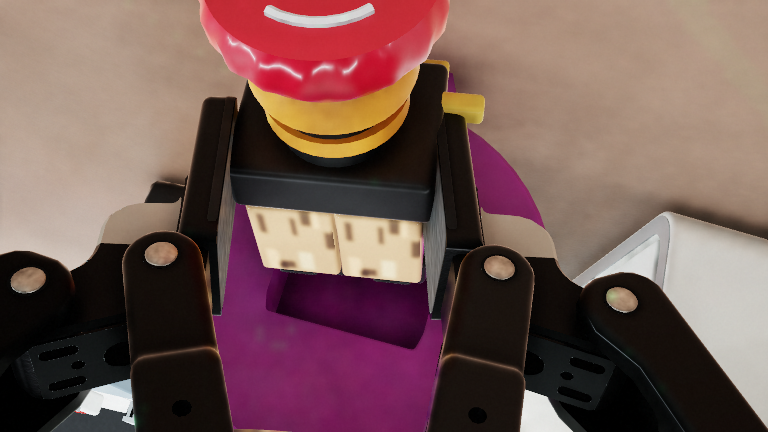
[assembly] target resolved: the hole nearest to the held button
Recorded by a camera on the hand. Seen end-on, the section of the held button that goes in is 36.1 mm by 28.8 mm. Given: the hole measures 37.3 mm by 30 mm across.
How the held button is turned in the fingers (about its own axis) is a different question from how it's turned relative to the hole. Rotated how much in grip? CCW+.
-7.6°

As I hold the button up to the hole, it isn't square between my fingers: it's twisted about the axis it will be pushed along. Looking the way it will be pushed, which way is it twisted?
Clockwise

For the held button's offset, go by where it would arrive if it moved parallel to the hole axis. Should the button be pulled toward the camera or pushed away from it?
pulled

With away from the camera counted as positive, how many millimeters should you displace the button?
-6.9 mm

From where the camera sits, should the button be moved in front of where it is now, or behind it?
in front

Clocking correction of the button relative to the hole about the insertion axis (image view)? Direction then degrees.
CW 8.3 deg

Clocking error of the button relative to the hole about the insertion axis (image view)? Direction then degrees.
CCW 8.3 deg

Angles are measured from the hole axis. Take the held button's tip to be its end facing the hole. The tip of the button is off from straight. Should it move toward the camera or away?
away
